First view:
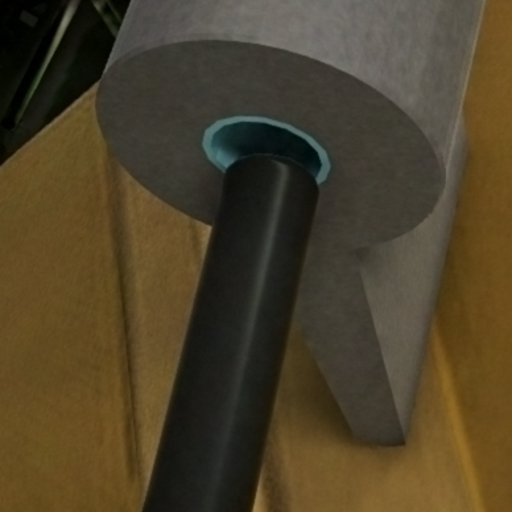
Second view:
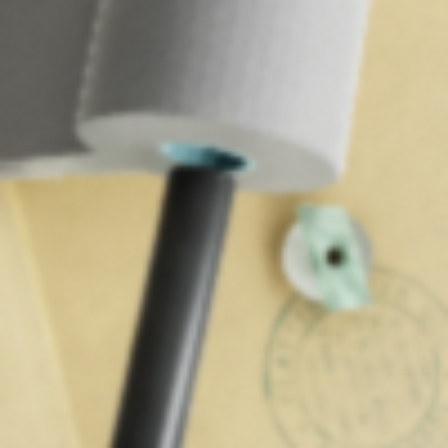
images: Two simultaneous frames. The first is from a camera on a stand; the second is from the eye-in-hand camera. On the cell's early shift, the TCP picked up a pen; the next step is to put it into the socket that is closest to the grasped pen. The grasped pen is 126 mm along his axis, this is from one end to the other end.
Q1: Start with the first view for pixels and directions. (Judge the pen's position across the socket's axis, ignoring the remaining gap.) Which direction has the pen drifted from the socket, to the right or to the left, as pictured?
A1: It has drifted to the right.
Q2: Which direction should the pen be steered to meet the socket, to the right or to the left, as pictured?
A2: It should be steered to the left.
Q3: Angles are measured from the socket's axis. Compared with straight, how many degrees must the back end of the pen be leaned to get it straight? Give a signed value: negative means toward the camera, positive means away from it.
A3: -3°
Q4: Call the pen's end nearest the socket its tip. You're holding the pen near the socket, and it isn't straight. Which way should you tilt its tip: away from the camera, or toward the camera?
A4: away
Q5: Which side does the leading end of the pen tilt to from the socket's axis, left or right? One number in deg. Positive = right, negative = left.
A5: -3
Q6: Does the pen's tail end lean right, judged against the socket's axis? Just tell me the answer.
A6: Yes
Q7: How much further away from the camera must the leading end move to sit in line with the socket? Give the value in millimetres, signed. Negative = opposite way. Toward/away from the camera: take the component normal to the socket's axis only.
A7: -1
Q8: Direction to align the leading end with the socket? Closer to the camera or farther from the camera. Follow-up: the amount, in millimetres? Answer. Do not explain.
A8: Closer, 1 mm
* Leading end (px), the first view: (274, 172)
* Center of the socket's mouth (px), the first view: (265, 155)
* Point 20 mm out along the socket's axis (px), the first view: (219, 311)
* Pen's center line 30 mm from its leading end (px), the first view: (216, 425)
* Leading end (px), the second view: (204, 168)
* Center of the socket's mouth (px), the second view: (206, 157)
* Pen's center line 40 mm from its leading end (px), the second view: (149, 434)
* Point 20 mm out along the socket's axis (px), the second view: (183, 289)
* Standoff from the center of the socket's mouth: 1 mm
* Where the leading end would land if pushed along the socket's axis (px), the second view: (206, 160)
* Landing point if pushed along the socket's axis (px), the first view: (277, 162)
